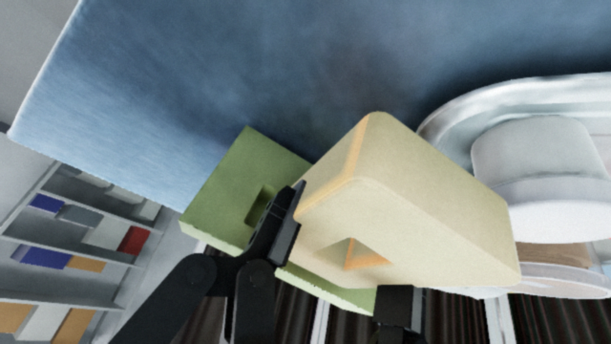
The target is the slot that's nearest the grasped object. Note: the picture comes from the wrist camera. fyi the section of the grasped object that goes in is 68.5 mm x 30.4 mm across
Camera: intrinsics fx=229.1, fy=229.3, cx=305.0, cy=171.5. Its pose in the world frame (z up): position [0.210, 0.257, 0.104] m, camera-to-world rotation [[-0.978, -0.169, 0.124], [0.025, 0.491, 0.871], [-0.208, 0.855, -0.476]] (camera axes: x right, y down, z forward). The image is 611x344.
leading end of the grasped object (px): (308, 244)
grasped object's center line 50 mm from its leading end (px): (354, 230)
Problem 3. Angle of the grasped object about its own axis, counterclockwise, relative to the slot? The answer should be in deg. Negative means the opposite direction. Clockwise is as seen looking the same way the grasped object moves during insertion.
0.0
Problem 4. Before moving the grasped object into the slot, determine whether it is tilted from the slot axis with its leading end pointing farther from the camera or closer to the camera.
closer
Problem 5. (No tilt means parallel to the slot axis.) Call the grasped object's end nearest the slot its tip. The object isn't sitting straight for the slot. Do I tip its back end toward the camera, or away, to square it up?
Toward
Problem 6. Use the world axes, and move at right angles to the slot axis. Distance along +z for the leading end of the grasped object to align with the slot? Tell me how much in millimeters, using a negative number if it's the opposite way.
-12
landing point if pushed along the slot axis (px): (305, 245)
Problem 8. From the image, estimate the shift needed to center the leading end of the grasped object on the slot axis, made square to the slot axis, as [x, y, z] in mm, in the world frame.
[7.7, -3.7, -11.6]
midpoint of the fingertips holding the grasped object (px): (353, 224)
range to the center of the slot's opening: 16.5 cm
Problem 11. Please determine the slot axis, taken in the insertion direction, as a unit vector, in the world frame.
[0.43, 0.90, 0.00]
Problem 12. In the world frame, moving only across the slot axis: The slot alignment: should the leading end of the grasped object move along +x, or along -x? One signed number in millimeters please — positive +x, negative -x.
8
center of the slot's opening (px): (298, 225)
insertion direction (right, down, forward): [-0.40, 0.37, 0.84]
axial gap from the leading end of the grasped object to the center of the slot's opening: 4 mm
